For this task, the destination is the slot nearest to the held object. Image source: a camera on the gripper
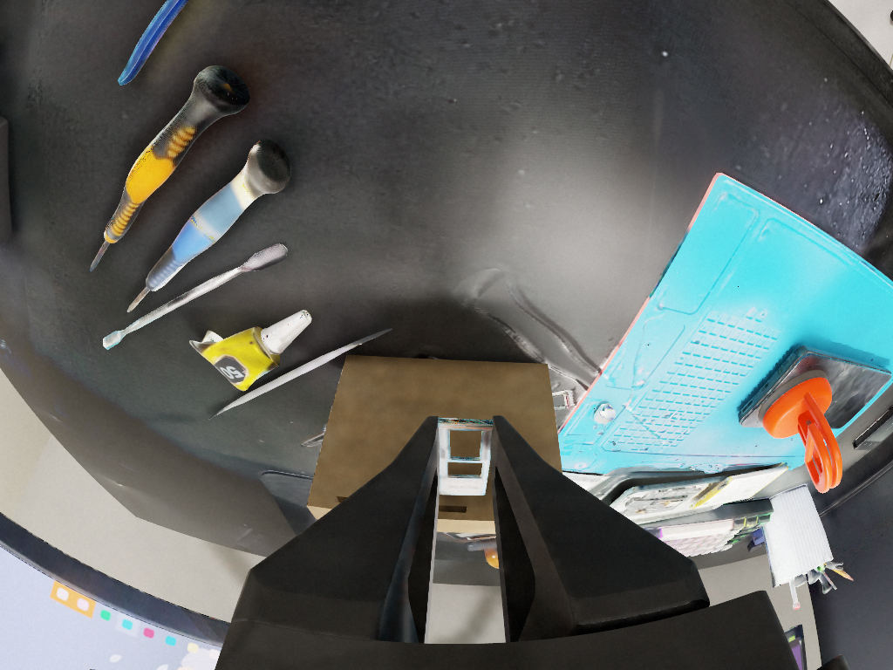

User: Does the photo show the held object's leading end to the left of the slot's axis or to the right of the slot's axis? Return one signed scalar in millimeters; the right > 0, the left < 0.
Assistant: 6
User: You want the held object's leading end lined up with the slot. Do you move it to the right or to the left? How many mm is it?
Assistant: 6 mm left
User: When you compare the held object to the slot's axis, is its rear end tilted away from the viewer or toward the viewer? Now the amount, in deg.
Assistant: 10° away
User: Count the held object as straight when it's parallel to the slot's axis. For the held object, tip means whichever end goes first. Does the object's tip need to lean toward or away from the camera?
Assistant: It needs to lean away from the camera.
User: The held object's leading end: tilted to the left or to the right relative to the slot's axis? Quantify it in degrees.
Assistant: 0°
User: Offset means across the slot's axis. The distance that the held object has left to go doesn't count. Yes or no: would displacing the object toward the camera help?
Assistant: No
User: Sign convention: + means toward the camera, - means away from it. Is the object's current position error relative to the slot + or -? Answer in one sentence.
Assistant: The error is +.
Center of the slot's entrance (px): (443, 508)
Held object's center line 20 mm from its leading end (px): (464, 459)
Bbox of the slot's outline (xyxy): [420, 504, 466, 512]
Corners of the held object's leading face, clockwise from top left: (439, 491), (484, 493), (484, 496), (438, 494)
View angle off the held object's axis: 33°
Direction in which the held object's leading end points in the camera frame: [-0.02, 0.82, 0.57]
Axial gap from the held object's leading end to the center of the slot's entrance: 17 mm
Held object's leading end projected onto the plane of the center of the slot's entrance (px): (459, 511)
